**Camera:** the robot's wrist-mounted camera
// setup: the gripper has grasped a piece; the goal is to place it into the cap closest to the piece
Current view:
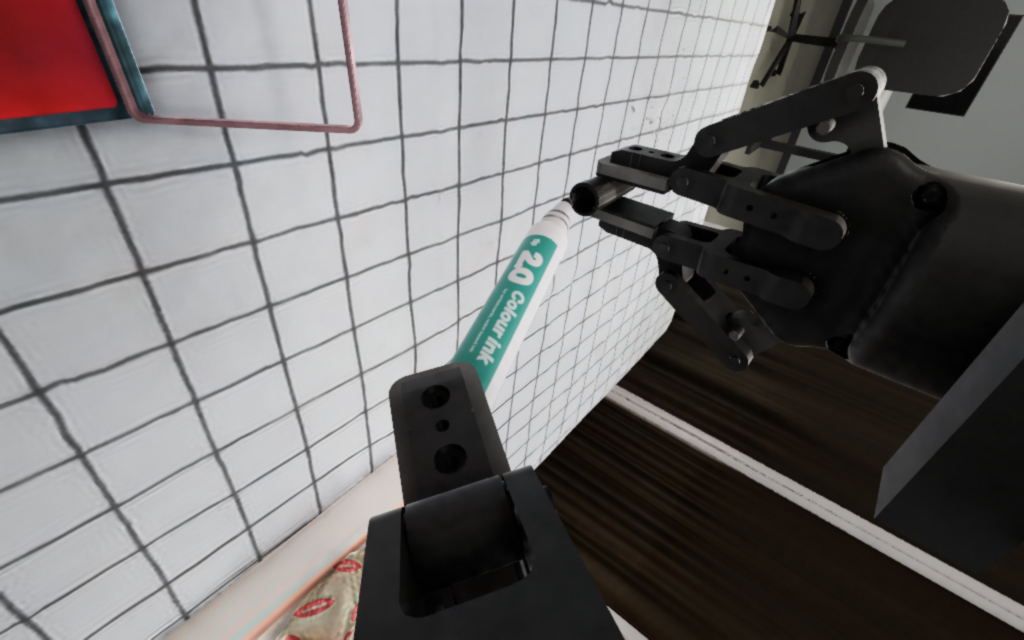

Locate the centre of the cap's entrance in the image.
(583,200)

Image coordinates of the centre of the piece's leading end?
(569,198)

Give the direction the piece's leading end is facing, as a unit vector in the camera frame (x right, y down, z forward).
[0.34, -0.67, 0.66]

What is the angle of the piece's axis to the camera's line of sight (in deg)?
33°

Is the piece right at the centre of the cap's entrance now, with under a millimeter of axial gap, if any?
no

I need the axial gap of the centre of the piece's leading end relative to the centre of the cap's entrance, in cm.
1.94 cm

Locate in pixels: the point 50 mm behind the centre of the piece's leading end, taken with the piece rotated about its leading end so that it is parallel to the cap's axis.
(493,234)

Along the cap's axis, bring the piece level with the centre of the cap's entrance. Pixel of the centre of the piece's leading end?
(592,187)

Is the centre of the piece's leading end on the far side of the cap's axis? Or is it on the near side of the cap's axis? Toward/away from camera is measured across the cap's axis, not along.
near side

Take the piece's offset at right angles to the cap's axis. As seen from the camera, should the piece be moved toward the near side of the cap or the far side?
far

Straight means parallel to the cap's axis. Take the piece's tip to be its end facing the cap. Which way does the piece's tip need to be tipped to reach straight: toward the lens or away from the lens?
Toward the lens, by 9°.

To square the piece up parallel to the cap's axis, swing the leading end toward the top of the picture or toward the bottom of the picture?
down

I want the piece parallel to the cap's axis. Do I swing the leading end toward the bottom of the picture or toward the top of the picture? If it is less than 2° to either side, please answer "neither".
down

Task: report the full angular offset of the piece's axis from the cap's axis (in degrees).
21°
